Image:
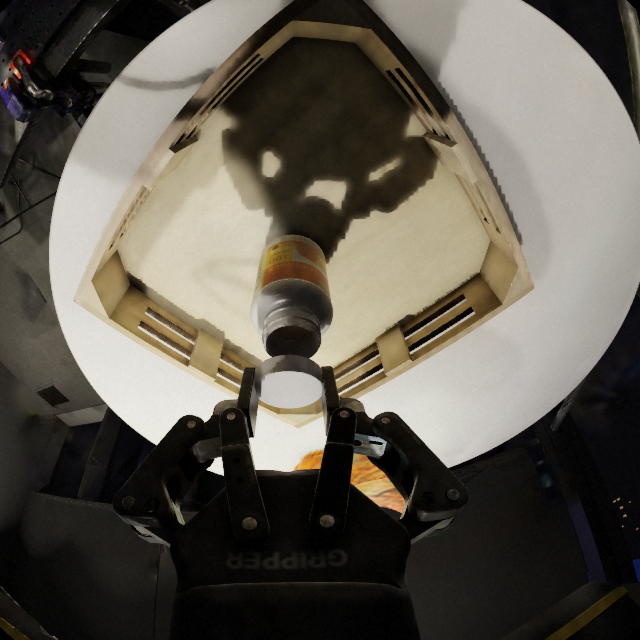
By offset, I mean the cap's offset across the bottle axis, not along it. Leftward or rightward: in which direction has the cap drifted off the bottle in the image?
Leftward
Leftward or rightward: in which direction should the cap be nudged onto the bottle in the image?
Rightward
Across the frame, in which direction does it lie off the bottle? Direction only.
left
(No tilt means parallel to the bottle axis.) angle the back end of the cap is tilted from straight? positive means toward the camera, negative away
-3°
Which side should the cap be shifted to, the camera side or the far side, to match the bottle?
The camera side, 8 mm.
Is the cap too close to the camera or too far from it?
Too far
